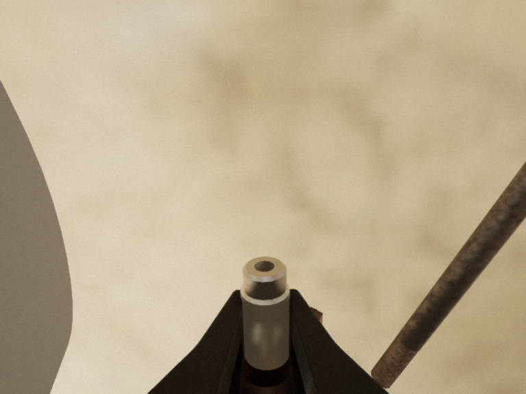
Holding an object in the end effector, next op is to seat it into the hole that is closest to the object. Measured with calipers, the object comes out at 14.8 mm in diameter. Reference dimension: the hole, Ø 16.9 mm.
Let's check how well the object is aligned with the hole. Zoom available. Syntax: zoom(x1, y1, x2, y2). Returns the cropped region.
zoom(140, 174, 360, 394)
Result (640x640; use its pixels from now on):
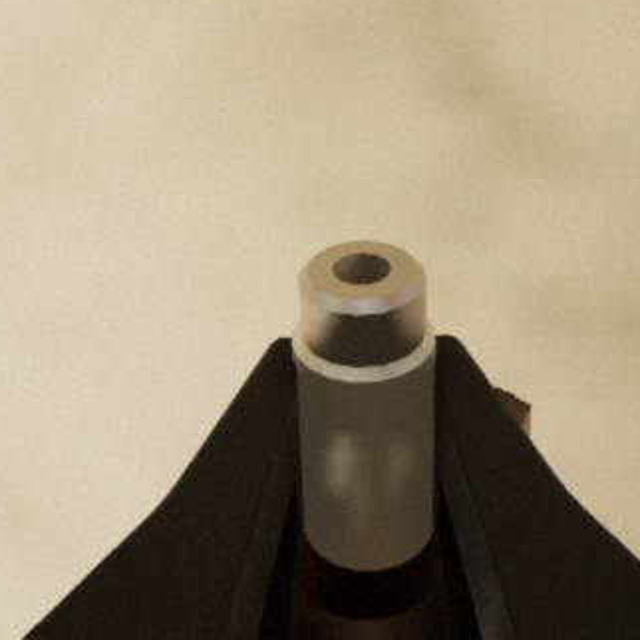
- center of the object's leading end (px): (369, 529)
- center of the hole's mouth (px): (366, 552)
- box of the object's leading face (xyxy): [307, 482, 430, 581]
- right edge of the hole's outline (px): (442, 551)
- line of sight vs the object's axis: 44°
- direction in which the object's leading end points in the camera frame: [0.03, 0.94, 0.34]
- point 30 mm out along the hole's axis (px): (363, 325)
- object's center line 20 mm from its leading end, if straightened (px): (367, 383)
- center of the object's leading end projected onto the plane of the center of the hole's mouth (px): (369, 537)
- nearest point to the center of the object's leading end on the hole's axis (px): (366, 543)
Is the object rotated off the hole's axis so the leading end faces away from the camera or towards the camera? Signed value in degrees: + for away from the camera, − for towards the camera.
0
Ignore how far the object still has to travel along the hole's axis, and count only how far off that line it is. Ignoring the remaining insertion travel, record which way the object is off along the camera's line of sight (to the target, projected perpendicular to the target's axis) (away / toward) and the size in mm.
Away, 2.0 mm
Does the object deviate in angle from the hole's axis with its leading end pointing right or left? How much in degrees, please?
1° right
